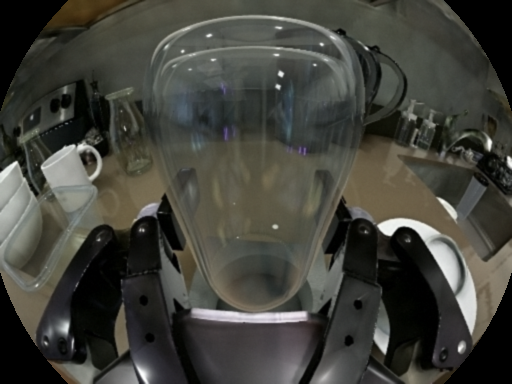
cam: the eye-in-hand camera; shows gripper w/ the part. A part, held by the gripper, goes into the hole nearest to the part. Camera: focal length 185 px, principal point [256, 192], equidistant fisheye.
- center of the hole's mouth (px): [260, 297]
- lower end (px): [255, 268]
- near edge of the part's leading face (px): [252, 312]
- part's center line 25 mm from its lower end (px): [255, 249]
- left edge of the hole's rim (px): [208, 292]
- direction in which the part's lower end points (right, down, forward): [0.00, 0.78, 0.63]
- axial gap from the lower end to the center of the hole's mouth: 9 mm
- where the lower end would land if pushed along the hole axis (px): [255, 274]
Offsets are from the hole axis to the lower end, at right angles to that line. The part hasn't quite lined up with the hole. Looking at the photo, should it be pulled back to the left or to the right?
It should be pulled back to the right.
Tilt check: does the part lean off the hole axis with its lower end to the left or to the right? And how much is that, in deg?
1° right
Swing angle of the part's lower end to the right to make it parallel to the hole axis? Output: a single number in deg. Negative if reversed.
-1
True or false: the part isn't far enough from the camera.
False
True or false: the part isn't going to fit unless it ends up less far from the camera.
True
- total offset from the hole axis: 19 mm
